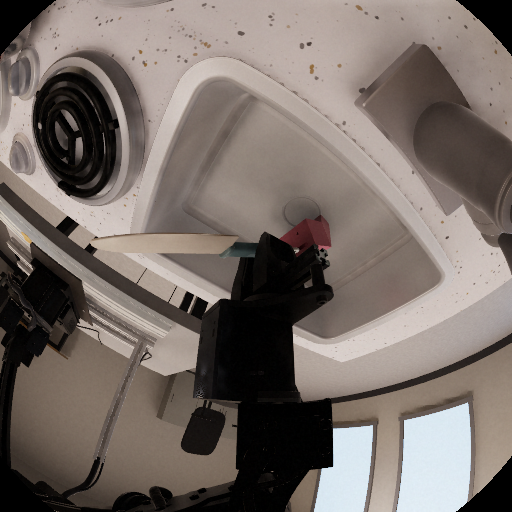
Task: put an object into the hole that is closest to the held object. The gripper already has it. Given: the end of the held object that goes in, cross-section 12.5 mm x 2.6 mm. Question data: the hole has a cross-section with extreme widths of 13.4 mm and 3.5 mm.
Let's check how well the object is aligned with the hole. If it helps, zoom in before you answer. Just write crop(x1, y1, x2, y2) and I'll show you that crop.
crop(270, 210, 370, 310)
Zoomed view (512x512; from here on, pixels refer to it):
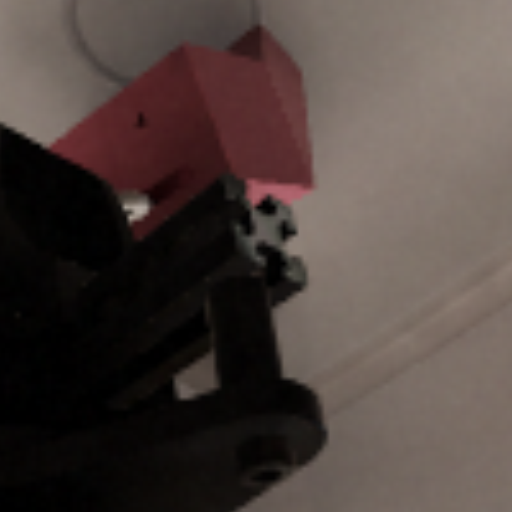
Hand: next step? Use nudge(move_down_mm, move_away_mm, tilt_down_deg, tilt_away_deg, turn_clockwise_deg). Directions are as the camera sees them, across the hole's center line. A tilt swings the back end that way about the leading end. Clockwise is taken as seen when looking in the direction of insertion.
nudge(-4.3, 0.0, -1, 2, -5)
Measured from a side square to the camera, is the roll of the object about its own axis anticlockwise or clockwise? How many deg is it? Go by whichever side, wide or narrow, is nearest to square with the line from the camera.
23° anticlockwise
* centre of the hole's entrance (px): (164, 188)
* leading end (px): (137, 211)
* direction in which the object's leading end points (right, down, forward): [0.78, 0.01, 0.63]
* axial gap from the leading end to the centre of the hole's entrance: 6 mm
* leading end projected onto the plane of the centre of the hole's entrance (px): (162, 213)
